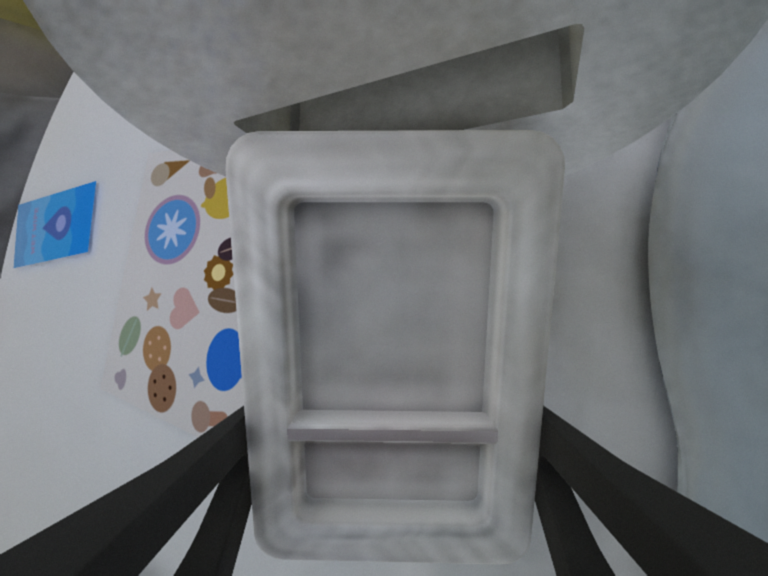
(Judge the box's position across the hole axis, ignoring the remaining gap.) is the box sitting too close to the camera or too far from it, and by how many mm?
too far from the camera, 2.7 mm
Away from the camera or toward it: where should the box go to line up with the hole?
Toward it
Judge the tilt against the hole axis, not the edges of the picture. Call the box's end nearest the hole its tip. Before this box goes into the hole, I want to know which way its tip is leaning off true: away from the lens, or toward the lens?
Toward the lens
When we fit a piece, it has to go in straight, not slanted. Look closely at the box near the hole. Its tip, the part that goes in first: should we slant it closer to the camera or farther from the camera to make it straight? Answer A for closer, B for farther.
B
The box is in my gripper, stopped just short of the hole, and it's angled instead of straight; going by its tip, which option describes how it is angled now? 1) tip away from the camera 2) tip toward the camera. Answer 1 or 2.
2
